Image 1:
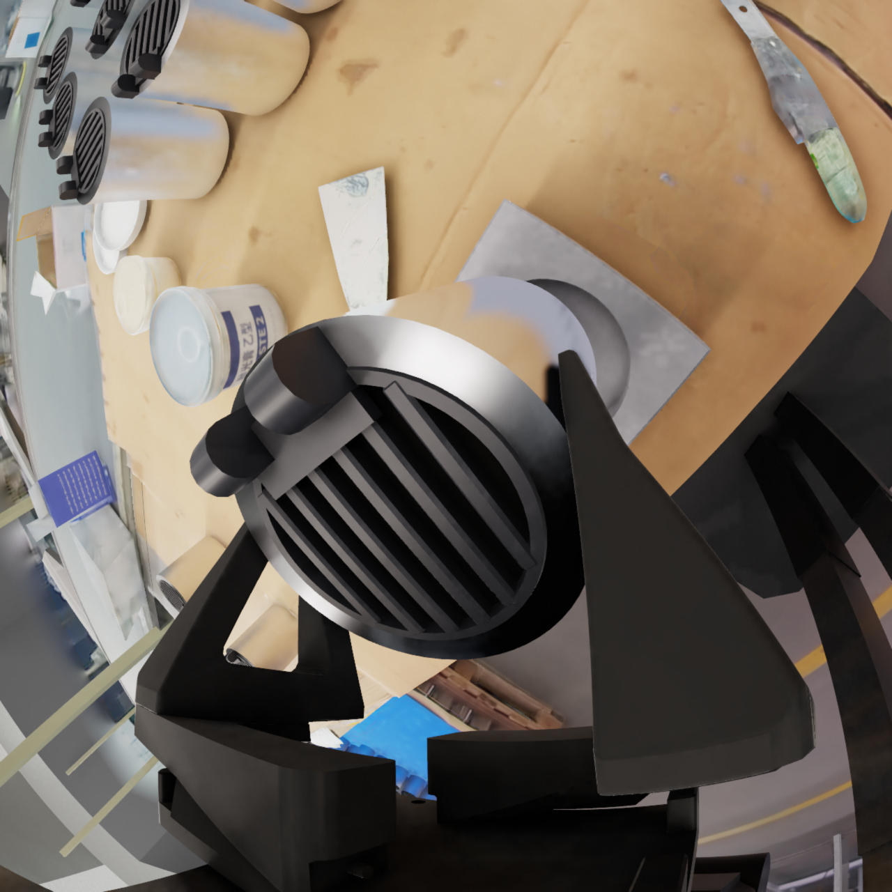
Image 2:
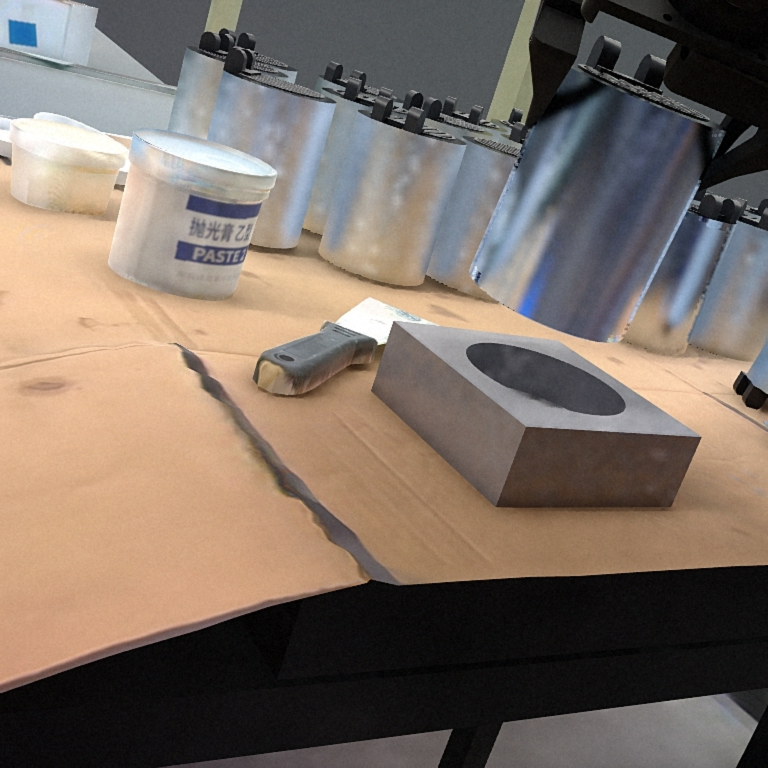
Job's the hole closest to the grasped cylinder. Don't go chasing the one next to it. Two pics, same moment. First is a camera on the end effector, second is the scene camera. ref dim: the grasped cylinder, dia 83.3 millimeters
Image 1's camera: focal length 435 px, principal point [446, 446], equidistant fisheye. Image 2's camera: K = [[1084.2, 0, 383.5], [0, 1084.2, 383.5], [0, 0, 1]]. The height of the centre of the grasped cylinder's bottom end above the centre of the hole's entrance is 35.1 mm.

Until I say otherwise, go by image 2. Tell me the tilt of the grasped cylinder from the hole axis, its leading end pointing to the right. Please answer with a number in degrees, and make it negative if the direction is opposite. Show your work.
Leading end at [546, 302]
50 mm back along its center line: [588, 209]
If it were straight, that would be at [581, 206]
The difference has a component of 8.1 px to the right
At about 2.09 px/mm, that's 8.1 / 2.09 = 3.9 mm
Its tail end leans asin(3.9 / 50) = 4° that way, so its leading end points to the left
Answer: -4

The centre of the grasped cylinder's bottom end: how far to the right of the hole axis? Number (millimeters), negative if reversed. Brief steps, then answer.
Leading end at [546, 302], hole at [545, 377]
Gap along the axis ≈ 35.1 mm
Pushed straight in, it lands at [522, 365]
Its miss has a component of 25.6 px to the left
Scale that way ≈ 2.0 px/mm
Offset = 25.6 / 2.0 = 12.8 mm
Answer: -12.8

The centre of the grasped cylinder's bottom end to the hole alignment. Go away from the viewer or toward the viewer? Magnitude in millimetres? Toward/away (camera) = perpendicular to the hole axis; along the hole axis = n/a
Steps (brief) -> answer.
Image 2: leading end at [546, 302], hole at [545, 377]
Image 1: leading end at [495, 376], hole at [543, 366]
Let g be the gap along the axis, d the offset away from image 2's camera, and s the offset to the right in image 2
s ≈ -12.8 mm
In image 2 it looks 35.2 mm out along the axis: 0.96 g + 0.27 d = 35.2
In image 1 it looks -12.3 mm across the axis (right is positive): -0.77 d + 0.64 s = -12.3
Solving: g = 35.2 mm, d = 5.3 mm
Answer: 5.3 mm toward

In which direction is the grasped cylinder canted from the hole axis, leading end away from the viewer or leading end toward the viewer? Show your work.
If it were straight, the grasped cylinder would be seen about 78° from end-on
It's seen about 75° from end-on
Its tail end leans 78 - 75 = 3° toward the viewer, so its leading end points away from the viewer
Answer: away
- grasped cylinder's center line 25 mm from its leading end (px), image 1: [481, 395]
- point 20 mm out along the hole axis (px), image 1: [535, 376]
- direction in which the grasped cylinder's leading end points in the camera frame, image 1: [0.31, -0.42, 0.85]
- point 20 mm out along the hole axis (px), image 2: [559, 341]
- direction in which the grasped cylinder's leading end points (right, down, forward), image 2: [-0.35, 0.86, 0.37]
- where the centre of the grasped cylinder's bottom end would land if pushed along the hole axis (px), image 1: [516, 359]

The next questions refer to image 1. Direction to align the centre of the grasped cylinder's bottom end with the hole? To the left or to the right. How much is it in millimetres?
13.8 mm right

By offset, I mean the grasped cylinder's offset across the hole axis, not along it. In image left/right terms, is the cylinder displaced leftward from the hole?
Yes
